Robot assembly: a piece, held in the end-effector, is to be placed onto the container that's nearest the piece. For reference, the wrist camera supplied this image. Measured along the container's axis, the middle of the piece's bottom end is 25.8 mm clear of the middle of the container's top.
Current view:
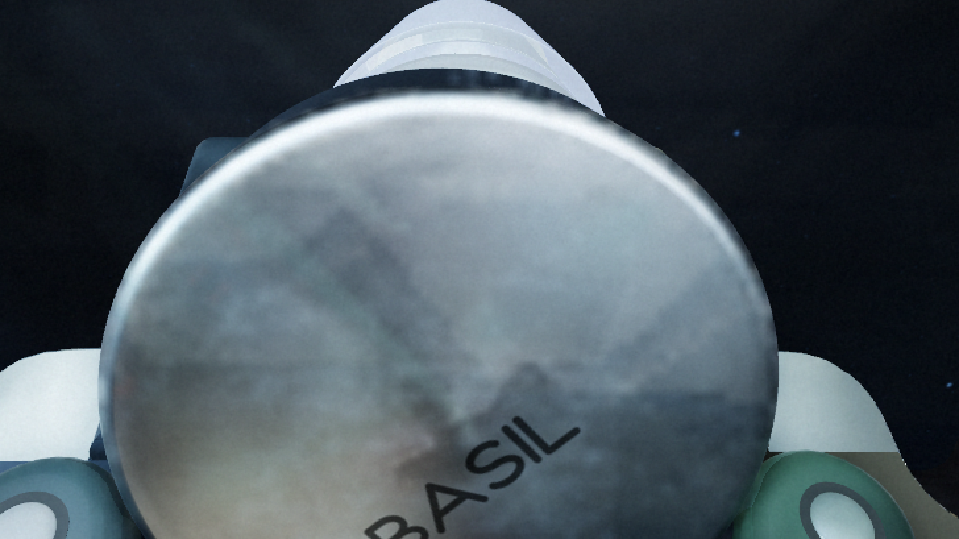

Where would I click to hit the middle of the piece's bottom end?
(441, 340)

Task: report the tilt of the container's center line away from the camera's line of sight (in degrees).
21°

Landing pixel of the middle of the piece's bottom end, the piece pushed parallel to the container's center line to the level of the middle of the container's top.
(446, 225)

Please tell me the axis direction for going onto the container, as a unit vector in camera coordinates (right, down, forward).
[0.00, -0.41, 0.91]

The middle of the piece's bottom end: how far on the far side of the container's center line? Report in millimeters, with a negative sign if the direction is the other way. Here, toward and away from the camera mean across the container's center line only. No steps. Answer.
+0.7

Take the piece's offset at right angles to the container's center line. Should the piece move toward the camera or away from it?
toward

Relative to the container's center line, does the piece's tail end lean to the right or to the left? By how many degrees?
Right, 4°

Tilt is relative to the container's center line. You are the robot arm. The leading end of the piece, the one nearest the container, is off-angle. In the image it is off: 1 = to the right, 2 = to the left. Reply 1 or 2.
2

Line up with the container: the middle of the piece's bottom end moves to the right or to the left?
Right

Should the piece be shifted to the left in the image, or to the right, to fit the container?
It should be shifted to the right.

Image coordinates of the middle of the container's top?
(460, 221)

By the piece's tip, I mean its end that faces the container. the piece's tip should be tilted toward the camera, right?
yes

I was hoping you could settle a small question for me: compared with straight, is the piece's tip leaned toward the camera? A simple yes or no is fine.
No
